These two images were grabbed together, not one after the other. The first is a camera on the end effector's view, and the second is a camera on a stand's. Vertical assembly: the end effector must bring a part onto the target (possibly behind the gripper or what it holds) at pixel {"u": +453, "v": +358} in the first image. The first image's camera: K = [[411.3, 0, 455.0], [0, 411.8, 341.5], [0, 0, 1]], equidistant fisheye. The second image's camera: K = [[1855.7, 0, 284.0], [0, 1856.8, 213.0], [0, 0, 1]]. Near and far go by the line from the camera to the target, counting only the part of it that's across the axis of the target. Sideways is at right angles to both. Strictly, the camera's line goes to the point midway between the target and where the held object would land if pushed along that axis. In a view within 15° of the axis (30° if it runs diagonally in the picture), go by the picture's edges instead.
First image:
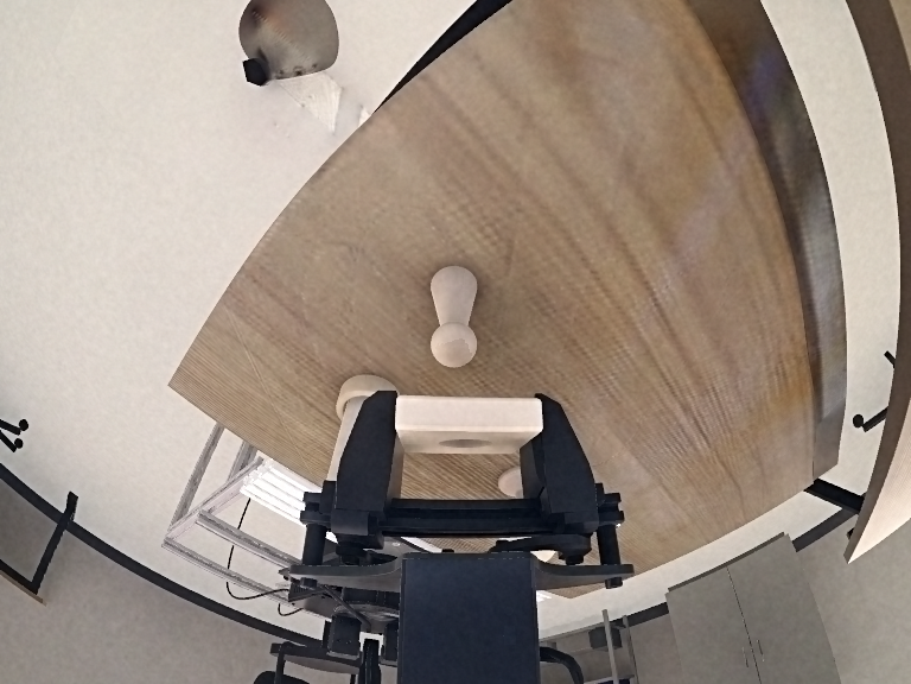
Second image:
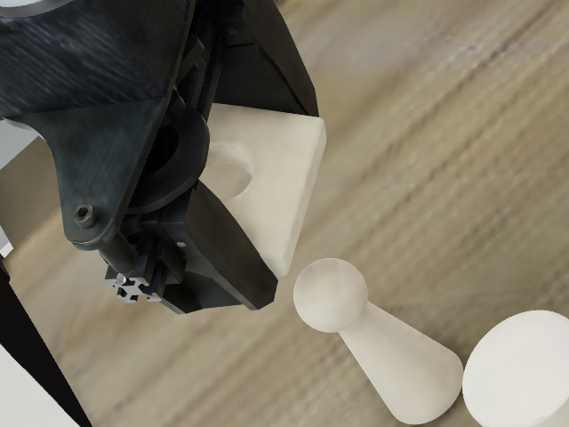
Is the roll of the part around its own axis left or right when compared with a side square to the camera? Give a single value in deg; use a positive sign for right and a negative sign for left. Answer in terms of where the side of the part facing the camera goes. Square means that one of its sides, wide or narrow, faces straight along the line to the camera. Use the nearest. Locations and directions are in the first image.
5

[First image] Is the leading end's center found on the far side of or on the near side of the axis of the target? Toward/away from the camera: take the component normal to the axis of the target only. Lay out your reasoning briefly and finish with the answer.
The first image: leading end at (464, 414), target at (453, 358)
The second image: leading end at (221, 194), target at (311, 276)
Let g be the gap along the axis, d the offset away from the first image's camera, and s the offset to the right in the first image
s ≈ 3.8 mm
In the first image it looks 19.2 mm out along the axis: 0.63 g + 0.77 d - 0.01 s = 19.2
In the second image it looks 30.9 mm out along the axis: 0.74 g - 0.48 d + 0.47 s = 30.9
Solving: g = 36.3 mm, d = -4.7 mm
So: Near side

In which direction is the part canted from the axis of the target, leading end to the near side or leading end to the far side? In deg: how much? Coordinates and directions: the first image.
Near side, 29°

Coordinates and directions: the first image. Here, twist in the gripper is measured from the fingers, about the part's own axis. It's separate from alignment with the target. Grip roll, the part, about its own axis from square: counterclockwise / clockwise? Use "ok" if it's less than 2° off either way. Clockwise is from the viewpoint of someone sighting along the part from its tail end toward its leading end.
Clockwise
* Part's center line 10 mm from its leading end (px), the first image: (464, 443)
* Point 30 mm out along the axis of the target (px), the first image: (453, 411)
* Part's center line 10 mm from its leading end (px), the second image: (217, 172)
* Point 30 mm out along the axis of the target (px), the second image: (248, 216)
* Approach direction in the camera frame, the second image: [0.55, 0.53, 0.65]
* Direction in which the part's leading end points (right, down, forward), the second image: [0.08, 0.55, 0.83]
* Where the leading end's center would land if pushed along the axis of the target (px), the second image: (298, 268)
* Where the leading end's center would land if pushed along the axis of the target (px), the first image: (462, 349)
